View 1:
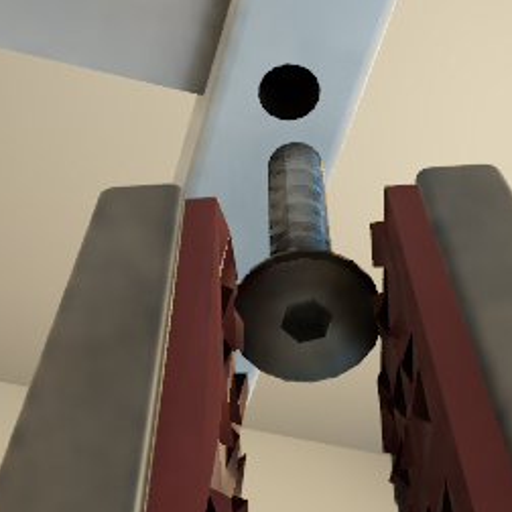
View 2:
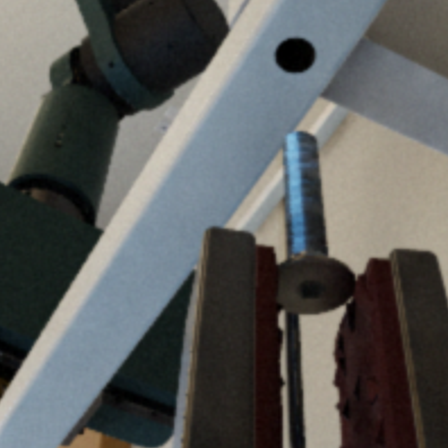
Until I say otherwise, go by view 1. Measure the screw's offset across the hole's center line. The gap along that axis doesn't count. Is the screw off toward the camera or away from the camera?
toward the camera
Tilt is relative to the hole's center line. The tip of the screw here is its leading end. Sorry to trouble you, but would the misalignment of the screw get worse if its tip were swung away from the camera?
Yes
